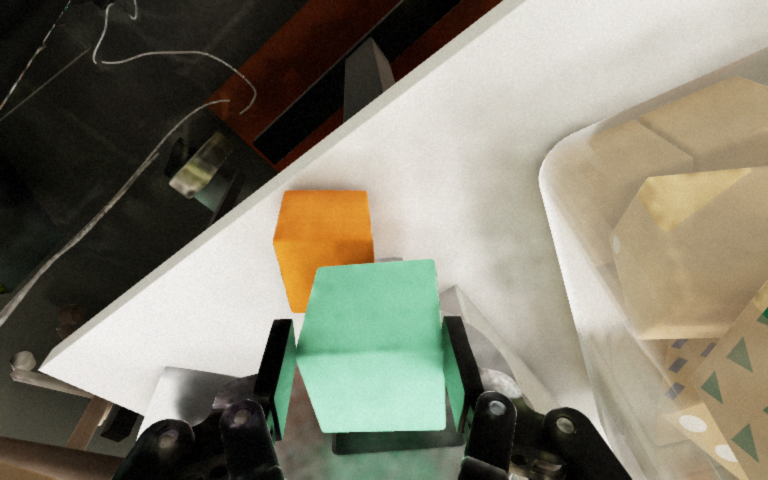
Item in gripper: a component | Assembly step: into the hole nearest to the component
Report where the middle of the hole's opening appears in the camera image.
(395, 392)

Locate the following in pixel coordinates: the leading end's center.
(384, 381)

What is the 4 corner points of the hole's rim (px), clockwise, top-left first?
(337, 350), (446, 342), (468, 445), (330, 456)

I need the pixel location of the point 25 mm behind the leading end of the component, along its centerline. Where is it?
(377, 352)

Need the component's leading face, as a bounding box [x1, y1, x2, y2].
[321, 337, 445, 434]

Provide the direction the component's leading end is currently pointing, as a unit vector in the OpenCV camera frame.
[0.14, 0.79, 0.60]

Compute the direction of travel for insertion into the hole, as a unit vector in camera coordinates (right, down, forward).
[0.06, 0.79, 0.61]

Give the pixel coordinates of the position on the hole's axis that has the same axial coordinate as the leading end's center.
(394, 387)

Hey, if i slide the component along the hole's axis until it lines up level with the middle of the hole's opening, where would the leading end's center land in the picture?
(385, 387)

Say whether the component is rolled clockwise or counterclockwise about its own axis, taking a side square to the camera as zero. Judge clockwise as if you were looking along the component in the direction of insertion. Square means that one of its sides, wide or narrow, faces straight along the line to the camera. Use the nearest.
Clockwise

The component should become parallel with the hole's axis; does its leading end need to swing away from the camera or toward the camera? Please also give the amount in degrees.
1° away

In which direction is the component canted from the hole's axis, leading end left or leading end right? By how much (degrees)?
4° right

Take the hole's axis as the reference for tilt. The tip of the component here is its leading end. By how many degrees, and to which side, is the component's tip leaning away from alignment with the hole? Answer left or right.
4 degrees, right

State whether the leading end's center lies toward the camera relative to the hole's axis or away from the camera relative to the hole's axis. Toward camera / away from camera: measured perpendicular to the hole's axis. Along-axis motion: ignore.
Away

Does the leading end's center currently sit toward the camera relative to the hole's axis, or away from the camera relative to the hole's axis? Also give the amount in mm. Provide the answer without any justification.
3.6 mm away

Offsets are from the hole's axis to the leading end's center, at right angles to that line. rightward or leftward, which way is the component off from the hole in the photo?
leftward

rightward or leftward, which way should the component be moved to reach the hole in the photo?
rightward

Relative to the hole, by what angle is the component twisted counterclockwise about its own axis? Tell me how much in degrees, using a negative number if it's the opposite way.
-5

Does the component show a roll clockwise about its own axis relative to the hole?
Yes
